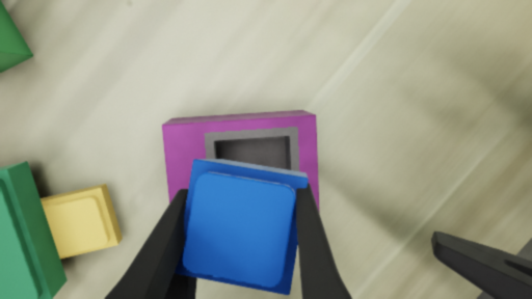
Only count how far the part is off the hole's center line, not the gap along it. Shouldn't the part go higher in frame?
Yes

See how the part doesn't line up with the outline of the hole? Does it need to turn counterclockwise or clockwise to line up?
counterclockwise

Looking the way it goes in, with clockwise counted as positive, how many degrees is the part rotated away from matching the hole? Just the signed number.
+12

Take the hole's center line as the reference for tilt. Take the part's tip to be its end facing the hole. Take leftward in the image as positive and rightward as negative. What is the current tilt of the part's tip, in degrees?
-10°

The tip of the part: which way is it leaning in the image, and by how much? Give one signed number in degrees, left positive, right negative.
-10°

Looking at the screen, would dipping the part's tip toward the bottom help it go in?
No

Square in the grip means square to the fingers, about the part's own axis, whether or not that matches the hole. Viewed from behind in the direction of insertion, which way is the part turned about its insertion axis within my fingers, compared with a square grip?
Clockwise

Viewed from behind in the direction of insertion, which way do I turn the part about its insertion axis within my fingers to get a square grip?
Anticlockwise

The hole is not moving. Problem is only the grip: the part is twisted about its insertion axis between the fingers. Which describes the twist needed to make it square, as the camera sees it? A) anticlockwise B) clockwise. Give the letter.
A

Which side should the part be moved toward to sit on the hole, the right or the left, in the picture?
right

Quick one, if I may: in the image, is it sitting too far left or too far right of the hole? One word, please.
left
